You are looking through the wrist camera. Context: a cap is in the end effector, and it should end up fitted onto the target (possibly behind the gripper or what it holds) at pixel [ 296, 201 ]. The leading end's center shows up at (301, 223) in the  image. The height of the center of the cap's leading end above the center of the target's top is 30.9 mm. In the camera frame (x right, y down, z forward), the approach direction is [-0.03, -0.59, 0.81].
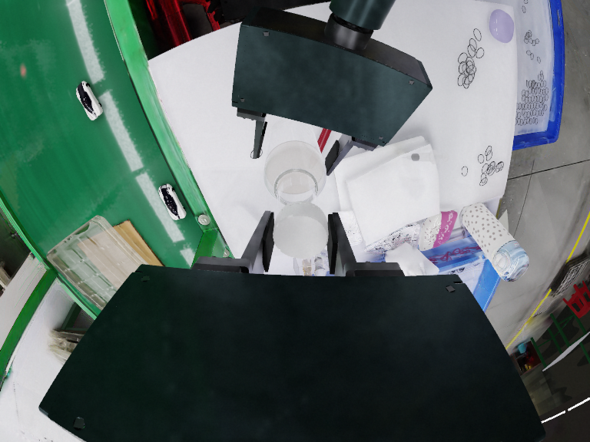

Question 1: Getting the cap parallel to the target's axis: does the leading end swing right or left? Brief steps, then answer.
Leading end at (301, 223)
10 mm back along its center line: (300, 231)
If it were straight, that would be at (302, 232)
The difference has a component of 1.0 px left
At about 1.41 px/mm, that's 1.0 / 1.41 = 0.7 mm
Its tail end leans asin(0.7 / 10) = 4° that way, so its leading end points right
Answer: Left

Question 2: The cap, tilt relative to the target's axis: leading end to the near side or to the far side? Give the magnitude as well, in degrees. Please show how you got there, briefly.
Leading end at (301, 223)
10 mm back along its center line: (300, 231)
If it were straight, that would be at (302, 232)
The difference has a component of 0.8 px to the near side
At about 1.1 px/mm, that's 0.8 / 1.1 = 0.7 mm
Its tail end leans asin(0.7 / 10) = 4° that way, so its leading end points to the far side
Answer: Far side, 4°
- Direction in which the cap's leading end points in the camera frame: [0.05, -0.54, 0.84]
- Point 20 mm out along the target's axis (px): (297, 215)
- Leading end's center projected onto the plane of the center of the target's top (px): (299, 201)
